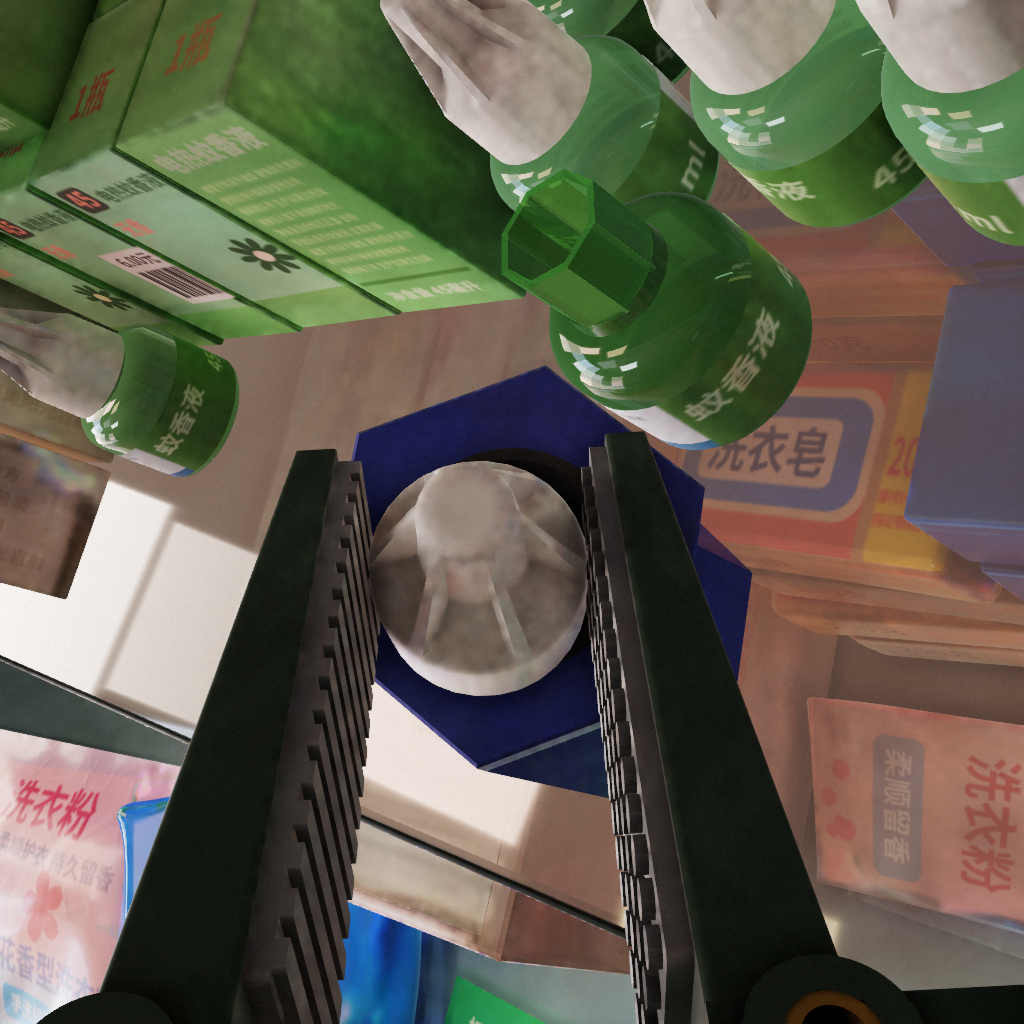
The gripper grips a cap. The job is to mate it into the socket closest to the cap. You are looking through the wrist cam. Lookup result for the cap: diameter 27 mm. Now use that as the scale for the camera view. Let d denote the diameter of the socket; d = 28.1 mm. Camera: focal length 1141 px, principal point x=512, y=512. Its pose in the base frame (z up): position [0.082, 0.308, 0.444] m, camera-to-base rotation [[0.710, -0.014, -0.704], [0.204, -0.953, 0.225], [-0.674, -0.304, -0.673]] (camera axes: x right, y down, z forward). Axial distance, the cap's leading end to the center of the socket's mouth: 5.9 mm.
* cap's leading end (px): x=483, y=593
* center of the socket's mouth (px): x=512, y=557
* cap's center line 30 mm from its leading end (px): x=470, y=533
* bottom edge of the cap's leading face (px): x=483, y=696
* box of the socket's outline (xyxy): [410, 460, 614, 659]
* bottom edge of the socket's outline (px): x=512, y=660
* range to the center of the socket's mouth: 15.7 cm
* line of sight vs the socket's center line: 11°
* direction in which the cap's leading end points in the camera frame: [0.02, 0.28, 0.96]
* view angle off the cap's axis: 13°
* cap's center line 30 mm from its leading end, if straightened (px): x=472, y=546
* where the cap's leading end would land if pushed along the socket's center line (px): x=485, y=600
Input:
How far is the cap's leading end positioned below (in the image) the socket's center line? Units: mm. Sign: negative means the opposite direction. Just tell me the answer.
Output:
6
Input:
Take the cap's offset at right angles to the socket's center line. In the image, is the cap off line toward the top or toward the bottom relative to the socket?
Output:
Toward the bottom
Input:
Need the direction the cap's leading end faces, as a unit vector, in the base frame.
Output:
[-0.66, -0.05, -0.75]
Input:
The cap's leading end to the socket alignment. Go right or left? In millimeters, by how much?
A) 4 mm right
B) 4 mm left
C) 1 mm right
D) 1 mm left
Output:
A
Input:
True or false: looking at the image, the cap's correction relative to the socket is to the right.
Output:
True
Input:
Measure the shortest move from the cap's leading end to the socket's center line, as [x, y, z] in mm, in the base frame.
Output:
[1.8, 6.5, -1.6]
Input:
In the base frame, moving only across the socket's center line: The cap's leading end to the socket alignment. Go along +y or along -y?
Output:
+y
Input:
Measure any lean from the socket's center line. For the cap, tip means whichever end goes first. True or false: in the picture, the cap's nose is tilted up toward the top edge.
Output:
False
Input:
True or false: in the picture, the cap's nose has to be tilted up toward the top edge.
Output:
True
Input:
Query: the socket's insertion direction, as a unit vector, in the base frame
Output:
[-0.68, 0.00, -0.74]
